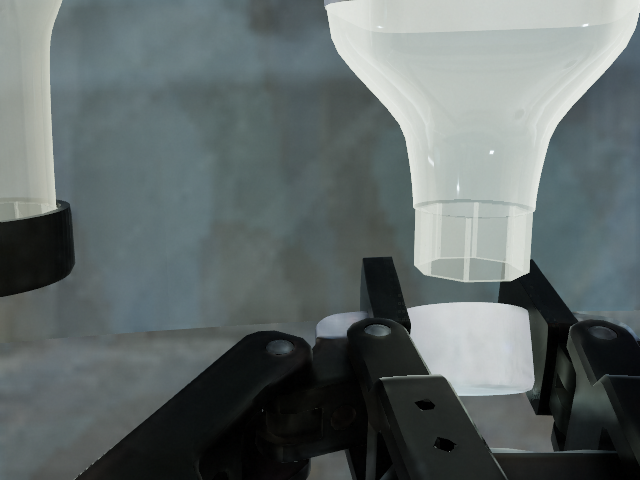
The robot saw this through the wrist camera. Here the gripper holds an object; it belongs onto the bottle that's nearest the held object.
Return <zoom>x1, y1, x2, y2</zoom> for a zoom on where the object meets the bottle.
<zoom>330, 190, 570, 430</zoom>
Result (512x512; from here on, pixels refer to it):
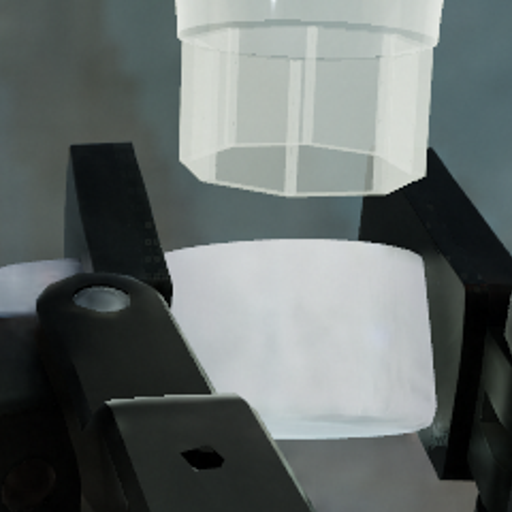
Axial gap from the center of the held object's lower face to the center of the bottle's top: 11.3 mm
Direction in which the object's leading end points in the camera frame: [0.01, -0.96, 0.29]
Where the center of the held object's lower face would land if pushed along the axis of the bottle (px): (281, 165)
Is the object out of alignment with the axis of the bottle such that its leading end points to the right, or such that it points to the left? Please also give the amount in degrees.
Left, 5.6 degrees
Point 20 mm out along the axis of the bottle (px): (290, 348)
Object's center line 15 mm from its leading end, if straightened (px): (270, 399)
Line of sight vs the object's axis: 79.6 degrees
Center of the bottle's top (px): (299, 167)
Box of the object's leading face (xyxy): [134, 239, 424, 291]
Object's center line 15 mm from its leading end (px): (284, 410)
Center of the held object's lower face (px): (276, 267)
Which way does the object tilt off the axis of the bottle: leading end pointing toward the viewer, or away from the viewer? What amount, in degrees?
Away, 27.8 degrees
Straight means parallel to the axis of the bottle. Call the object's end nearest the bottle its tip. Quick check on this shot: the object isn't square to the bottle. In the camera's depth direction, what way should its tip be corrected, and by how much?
Toward the camera, 27.8°
